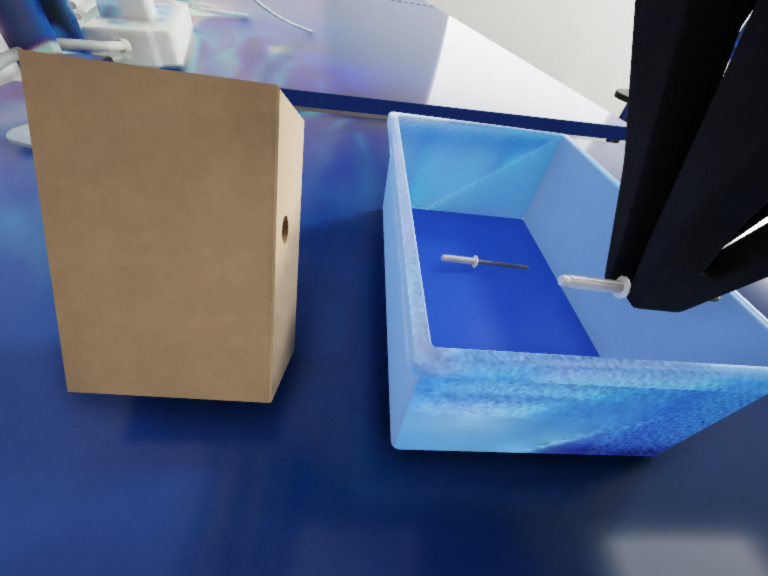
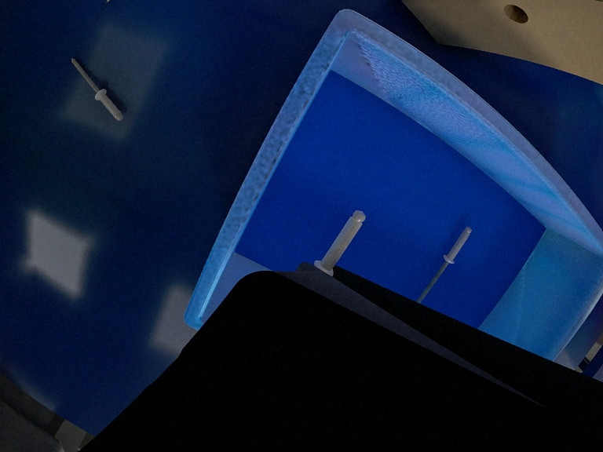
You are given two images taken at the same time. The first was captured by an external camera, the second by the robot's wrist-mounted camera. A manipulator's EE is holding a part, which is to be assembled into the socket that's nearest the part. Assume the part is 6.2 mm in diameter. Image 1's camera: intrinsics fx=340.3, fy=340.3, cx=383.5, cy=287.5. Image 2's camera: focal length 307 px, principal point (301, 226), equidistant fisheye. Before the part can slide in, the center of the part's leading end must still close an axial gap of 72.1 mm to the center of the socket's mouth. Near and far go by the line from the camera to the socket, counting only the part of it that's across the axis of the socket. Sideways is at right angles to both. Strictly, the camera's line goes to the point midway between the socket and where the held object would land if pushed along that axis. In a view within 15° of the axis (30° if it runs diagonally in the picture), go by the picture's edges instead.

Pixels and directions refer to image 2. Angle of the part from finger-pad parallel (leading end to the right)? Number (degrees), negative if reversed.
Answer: 1

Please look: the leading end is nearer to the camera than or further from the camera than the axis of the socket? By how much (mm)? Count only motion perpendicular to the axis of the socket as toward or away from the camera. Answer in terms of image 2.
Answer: Nearer, 4.5 mm

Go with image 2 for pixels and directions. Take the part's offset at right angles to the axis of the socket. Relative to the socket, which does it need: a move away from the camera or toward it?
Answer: away
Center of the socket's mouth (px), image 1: (285, 230)
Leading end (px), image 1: (558, 280)
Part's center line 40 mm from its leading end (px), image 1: (697, 295)
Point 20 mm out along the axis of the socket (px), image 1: (360, 237)
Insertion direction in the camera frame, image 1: [-0.99, -0.09, -0.09]
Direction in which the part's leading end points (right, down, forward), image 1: [-0.99, -0.11, -0.09]
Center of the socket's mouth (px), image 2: (515, 14)
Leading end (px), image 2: (362, 211)
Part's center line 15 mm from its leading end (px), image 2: (329, 260)
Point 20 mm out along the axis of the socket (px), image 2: (492, 63)
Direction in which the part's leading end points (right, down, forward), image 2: [0.50, -0.82, -0.28]
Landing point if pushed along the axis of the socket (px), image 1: (276, 253)

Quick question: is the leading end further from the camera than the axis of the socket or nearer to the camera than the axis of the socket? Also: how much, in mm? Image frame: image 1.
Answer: Nearer, 8.8 mm
